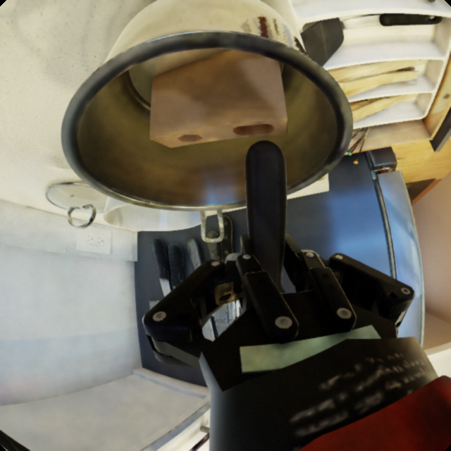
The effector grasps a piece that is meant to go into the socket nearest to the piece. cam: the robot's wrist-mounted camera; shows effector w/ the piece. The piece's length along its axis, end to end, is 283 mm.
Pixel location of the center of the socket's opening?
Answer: (253, 129)

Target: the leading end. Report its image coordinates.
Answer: (263, 140)

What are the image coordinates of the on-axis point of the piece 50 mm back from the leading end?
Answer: (266, 208)

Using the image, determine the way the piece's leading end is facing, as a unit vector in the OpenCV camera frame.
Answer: [-0.05, -0.98, -0.17]

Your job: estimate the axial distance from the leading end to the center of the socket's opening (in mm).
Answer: 8.1 mm

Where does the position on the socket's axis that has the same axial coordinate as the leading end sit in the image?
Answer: (254, 140)

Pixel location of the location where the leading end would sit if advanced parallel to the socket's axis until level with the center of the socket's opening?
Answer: (263, 130)

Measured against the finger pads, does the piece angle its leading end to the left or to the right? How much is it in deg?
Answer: Left, 1°

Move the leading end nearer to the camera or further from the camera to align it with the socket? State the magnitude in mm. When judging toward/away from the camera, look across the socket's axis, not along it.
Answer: Can't tell exactly from this view: probably between 7.0 mm nearer and 3.0 mm further. I'd look again from closer, or from another side.

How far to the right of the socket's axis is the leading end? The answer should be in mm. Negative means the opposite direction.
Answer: +6.6

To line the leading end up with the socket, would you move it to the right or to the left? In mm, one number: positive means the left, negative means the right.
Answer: +6.6

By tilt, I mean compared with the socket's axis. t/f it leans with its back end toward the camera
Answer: false

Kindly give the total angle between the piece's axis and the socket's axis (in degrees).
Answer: 4°
